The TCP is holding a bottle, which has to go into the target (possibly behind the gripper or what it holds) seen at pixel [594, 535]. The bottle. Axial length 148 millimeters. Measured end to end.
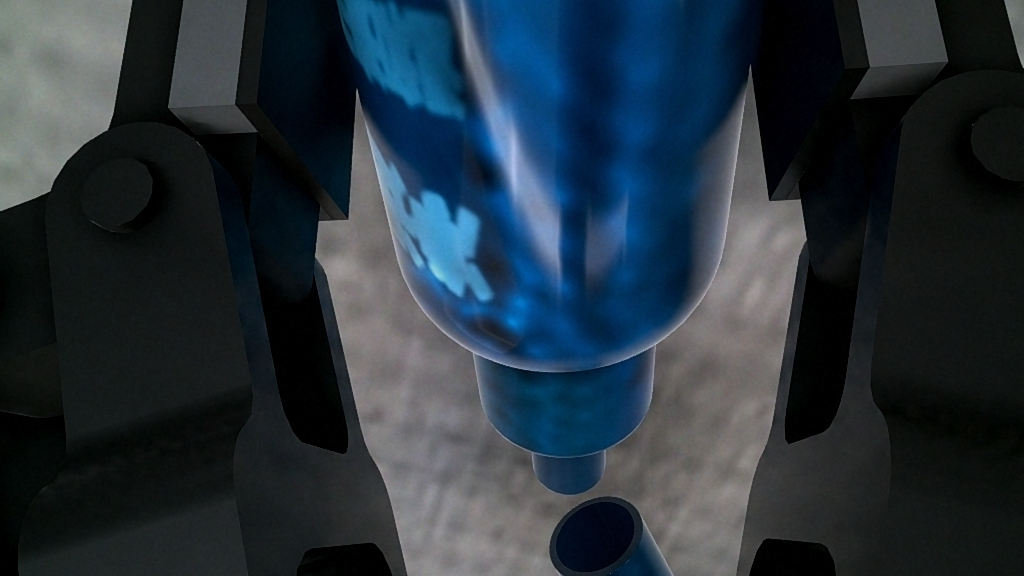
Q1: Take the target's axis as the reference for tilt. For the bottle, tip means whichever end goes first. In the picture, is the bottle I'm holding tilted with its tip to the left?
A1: Yes

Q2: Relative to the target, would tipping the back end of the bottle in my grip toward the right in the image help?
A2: No

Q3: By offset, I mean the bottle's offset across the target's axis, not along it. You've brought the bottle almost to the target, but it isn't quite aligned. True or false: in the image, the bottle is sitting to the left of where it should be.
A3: False

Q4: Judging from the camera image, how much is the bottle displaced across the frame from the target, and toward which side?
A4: 2 mm toward the right

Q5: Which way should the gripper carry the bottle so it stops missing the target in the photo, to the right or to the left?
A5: It should carry it to the left.

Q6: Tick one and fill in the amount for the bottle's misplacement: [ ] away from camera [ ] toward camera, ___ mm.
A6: Away from camera, 1 mm

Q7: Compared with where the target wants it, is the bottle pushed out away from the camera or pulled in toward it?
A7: Pushed out

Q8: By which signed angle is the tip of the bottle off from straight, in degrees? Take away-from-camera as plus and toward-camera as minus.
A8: +19°

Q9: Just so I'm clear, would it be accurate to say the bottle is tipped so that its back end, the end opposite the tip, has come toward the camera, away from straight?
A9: Yes

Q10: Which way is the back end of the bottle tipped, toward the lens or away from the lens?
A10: Toward the lens
